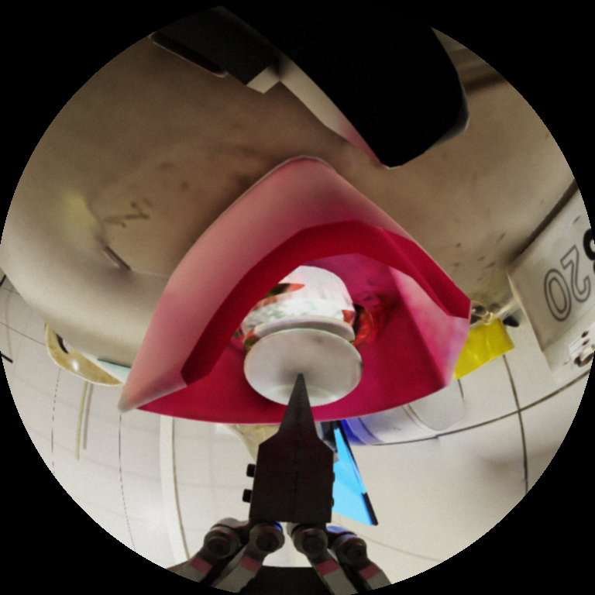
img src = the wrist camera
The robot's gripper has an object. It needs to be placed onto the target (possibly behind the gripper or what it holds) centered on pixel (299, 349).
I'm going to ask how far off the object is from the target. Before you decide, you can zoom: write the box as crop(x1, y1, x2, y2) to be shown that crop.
crop(210, 260, 440, 490)
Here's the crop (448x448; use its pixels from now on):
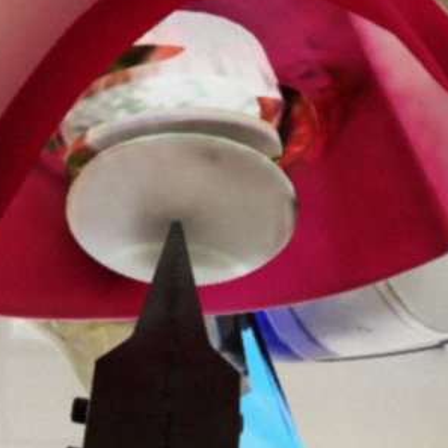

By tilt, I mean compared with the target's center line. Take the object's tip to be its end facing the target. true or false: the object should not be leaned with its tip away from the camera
true

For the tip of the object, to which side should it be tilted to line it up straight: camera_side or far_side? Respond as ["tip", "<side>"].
["tip", "camera_side"]

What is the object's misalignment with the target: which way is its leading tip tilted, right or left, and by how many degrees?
Right, 6 degrees

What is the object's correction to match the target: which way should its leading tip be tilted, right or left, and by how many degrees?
Left, 6 degrees

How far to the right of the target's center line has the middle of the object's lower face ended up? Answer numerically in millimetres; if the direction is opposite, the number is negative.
+0.5

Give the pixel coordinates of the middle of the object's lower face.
(181, 221)

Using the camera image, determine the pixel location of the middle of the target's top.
(174, 173)

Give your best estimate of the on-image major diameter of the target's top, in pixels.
219 px

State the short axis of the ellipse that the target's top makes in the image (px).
82 px

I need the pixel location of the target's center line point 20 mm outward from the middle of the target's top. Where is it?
(182, 254)

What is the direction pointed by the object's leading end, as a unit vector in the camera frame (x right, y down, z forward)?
[0.04, -0.50, 0.87]

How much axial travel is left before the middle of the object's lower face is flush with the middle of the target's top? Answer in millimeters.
12.2 mm

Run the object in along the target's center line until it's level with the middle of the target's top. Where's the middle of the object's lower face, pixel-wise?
(176, 172)

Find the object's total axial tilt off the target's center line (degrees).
26°
